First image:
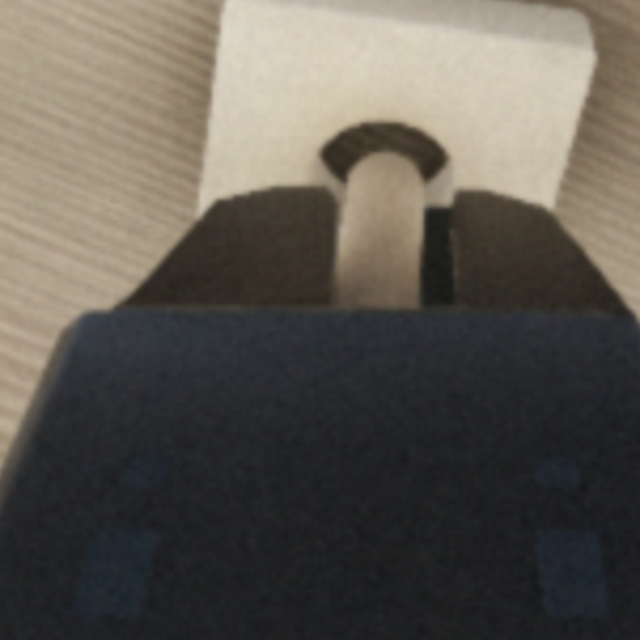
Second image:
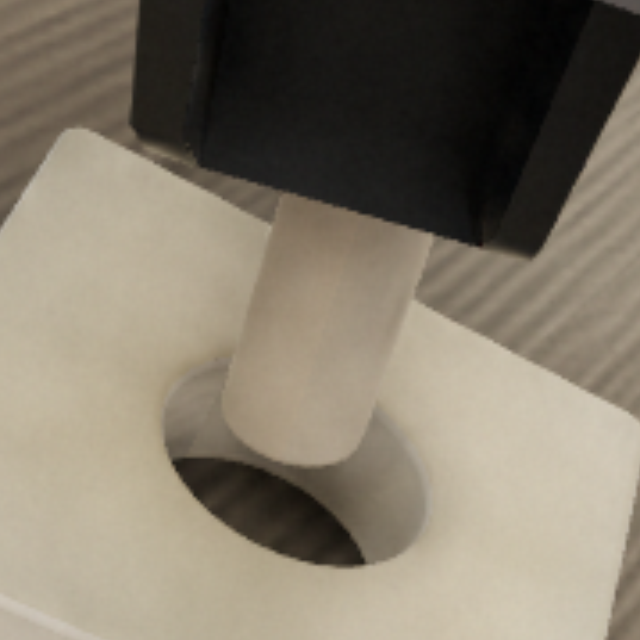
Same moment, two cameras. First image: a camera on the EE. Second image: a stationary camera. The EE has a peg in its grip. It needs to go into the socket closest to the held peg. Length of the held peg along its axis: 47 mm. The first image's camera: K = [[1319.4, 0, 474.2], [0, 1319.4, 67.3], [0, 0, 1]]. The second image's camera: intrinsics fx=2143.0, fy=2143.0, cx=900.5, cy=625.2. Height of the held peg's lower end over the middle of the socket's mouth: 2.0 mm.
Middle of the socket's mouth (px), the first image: [382, 184]
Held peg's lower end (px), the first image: [385, 183]
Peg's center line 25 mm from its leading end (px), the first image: [381, 294]
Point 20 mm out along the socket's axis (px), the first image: [376, 290]
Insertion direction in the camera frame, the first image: [-0.03, -0.50, 0.86]
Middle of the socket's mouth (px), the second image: [302, 456]
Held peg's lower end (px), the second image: [290, 422]
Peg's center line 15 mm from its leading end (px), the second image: [350, 240]
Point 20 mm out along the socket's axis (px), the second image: [430, 232]
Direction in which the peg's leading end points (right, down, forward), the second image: [-0.41, 0.66, 0.62]
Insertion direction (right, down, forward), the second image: [-0.54, 0.62, 0.58]
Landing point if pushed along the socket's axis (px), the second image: [279, 443]
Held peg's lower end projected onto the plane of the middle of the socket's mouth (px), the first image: [385, 173]
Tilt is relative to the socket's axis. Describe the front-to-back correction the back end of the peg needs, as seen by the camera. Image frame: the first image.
Leaning away from the camera
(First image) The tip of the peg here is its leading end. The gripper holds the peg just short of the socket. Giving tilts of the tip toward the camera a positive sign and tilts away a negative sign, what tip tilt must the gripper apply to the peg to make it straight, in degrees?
+8°
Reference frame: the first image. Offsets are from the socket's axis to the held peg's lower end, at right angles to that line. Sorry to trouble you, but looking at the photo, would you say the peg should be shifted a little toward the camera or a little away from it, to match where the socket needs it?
away
